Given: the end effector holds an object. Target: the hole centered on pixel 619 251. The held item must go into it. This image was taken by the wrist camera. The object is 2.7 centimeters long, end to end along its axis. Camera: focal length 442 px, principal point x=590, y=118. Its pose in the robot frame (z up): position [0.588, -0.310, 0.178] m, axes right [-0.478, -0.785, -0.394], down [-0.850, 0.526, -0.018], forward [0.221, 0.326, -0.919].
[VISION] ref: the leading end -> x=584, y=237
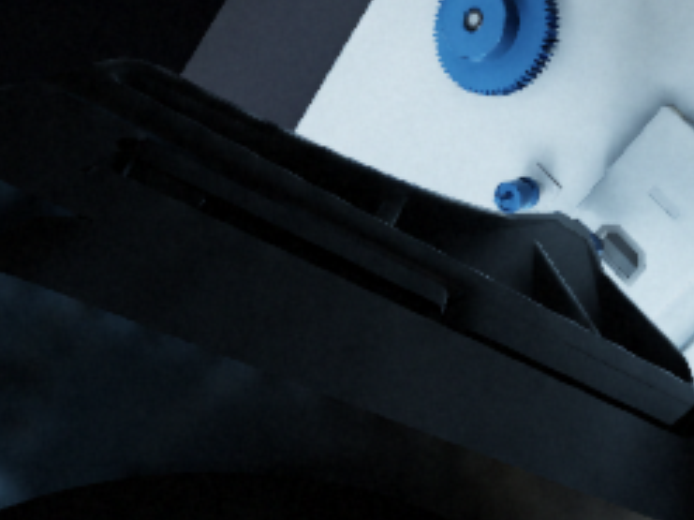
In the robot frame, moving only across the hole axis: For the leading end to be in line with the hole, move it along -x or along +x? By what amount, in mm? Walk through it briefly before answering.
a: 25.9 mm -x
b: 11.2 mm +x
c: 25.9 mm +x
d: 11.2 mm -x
Move right ≈ 9.3 mm, along [-0.52, -0.85, 0.00]
Move toward the bottom of the picture ≈ 7.5 mm, along [-0.85, 0.52, 0.00]
x: 9.3 × -0.52 + 7.5 × -0.85 = -11.2 mm
Answer: d
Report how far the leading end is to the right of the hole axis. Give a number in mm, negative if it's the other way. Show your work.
Leading end at x=584, y=237, hole at x=619, y=251
Gap along the axis ≈ 12.3 mm
Pushed straight in, it lands at x=596, y=230
Its miss has a component of 22.5 px left
Scale that way ≈ 2.4 px/mm
Offset = 22.5 / 2.4 = 9.4 mm
Answer: -9.4
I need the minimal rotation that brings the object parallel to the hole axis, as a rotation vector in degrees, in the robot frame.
[0, -3, 0]
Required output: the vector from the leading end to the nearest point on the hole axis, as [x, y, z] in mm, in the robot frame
[-11.3, -4.1, 0.0]
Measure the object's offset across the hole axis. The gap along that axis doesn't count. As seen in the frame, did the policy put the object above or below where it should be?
Above
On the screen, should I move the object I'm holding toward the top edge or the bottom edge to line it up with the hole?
bottom
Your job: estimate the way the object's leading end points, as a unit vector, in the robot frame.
[-0.06, 0.01, -1.00]
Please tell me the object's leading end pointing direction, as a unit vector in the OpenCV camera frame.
[0.42, 0.07, 0.91]
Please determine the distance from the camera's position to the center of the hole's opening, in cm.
17.9 cm
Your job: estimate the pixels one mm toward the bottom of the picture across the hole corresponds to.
2.6
